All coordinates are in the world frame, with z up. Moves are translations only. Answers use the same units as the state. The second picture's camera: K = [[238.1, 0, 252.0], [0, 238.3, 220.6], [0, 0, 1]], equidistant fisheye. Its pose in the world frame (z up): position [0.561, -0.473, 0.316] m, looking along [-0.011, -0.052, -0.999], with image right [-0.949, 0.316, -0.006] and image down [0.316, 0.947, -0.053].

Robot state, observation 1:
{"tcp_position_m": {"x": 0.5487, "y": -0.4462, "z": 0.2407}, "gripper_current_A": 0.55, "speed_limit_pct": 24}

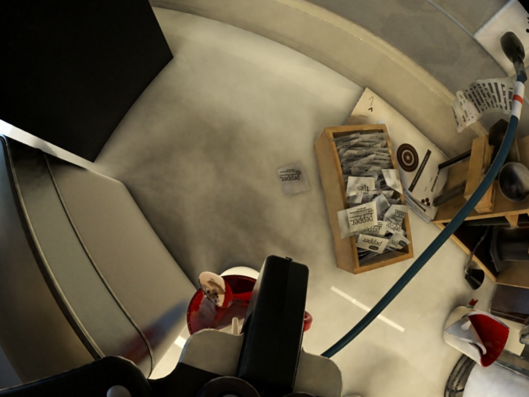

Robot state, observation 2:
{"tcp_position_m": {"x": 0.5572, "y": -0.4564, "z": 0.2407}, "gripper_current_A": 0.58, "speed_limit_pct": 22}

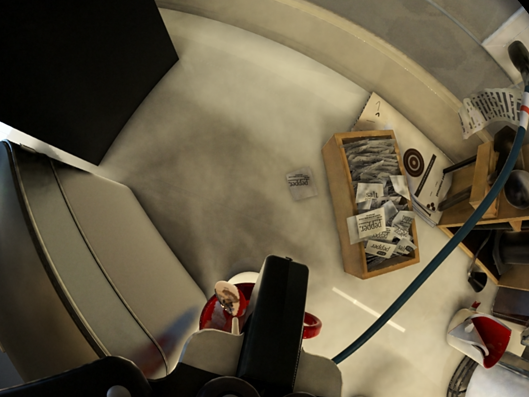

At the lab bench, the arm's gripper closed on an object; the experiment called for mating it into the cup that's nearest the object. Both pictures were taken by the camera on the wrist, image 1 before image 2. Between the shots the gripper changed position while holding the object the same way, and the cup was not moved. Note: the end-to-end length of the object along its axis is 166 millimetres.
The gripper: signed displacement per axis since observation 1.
{"x": 0.0085, "y": -0.0102, "z": 0.0000}
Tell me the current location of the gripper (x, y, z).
{"x": 0.5572, "y": -0.4564, "z": 0.2407}
